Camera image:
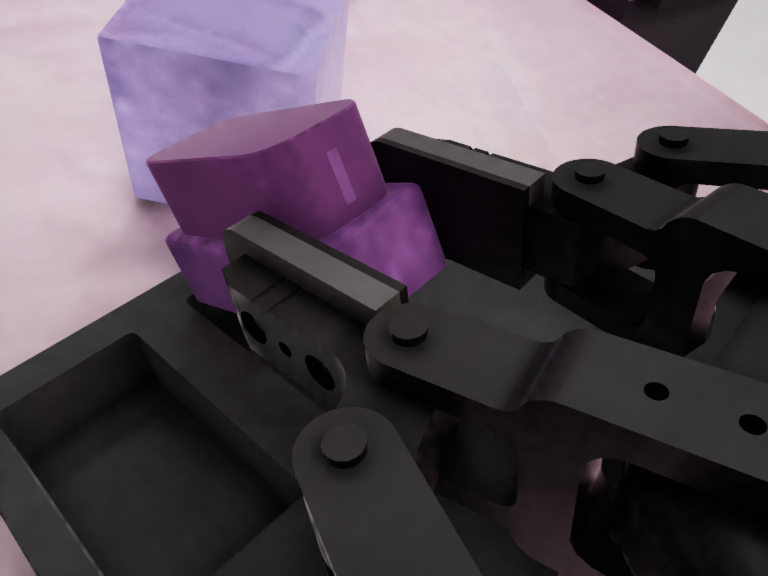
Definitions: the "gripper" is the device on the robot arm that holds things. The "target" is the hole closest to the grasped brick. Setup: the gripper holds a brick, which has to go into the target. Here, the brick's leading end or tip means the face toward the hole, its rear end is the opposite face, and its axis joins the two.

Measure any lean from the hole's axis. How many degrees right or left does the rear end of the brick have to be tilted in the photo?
11° right.
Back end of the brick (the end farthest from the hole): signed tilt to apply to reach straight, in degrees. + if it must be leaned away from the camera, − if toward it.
-15°
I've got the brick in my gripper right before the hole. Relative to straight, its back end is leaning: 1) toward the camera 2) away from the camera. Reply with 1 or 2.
2
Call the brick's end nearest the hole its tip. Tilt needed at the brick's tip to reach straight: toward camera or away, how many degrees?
Away, 15°
